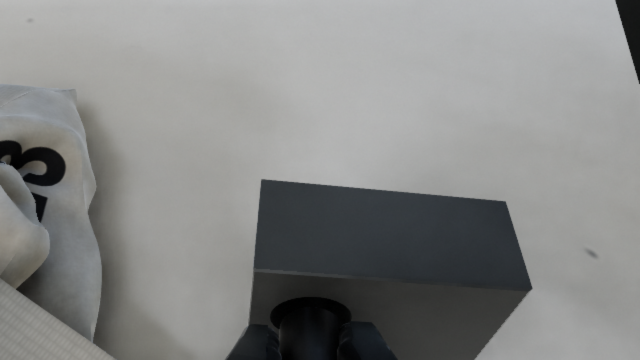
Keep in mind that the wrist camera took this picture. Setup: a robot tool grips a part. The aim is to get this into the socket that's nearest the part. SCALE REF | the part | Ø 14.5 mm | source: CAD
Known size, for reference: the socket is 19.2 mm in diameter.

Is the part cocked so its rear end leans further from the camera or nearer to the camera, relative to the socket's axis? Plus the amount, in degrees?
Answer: 15° nearer
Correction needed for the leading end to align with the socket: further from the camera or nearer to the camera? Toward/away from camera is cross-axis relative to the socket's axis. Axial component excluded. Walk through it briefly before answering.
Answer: Leading end at (311, 329), socket at (310, 318)
Gap along the axis ≈ 3.9 mm
Pushed straight in, it lands at (311, 313)
Its miss has a component of 4.2 px nearer to the camera
Scale that way ≈ 2.1 px/mm
Offset = 4.2 / 2.1 = 2.0 mm
=> further
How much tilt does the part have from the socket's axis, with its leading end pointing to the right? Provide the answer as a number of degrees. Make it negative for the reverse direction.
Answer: 0
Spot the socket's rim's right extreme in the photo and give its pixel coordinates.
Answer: (351, 318)
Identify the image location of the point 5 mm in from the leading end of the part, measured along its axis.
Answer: (311, 346)
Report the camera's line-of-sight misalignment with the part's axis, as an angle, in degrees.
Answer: 47
